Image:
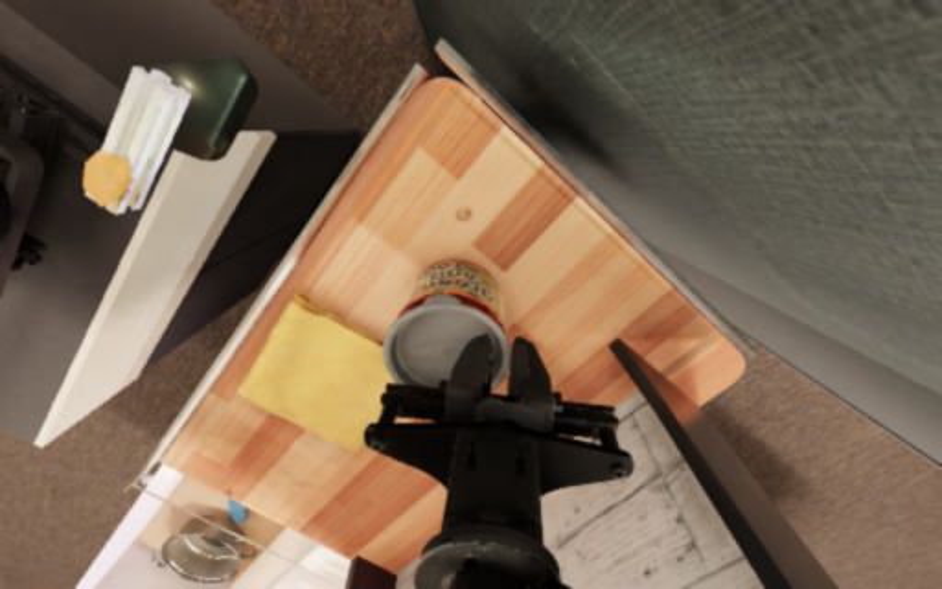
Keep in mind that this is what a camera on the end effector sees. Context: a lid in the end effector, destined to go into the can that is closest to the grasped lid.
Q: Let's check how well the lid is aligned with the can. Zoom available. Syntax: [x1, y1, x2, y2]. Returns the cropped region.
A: [330, 230, 540, 440]
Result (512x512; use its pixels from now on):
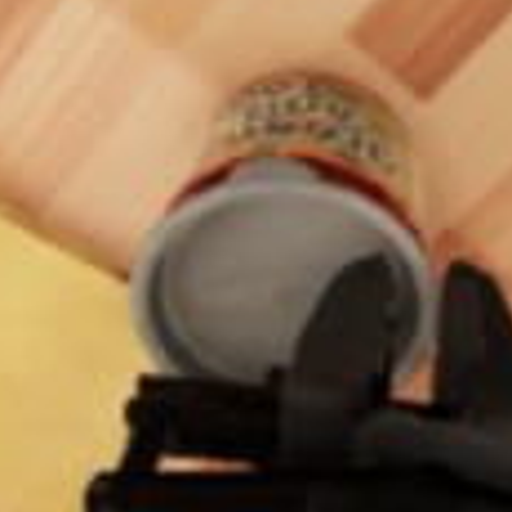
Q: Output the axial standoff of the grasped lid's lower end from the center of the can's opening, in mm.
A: 6
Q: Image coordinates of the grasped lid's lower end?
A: (286, 294)
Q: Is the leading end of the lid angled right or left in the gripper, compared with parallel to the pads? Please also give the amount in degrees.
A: Unclear from this view: probably between 29 deg left and 5 deg right. A closer look or another angle would help.
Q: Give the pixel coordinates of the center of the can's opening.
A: (288, 279)
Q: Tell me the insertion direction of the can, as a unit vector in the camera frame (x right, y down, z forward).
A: [0.03, -0.41, 0.91]
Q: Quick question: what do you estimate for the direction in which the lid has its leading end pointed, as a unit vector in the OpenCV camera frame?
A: [0.03, -0.48, 0.87]
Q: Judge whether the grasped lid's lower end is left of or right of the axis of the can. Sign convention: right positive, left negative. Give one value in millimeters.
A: 0
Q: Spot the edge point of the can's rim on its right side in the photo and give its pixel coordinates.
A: (423, 300)
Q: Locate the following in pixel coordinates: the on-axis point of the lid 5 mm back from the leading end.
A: (284, 308)
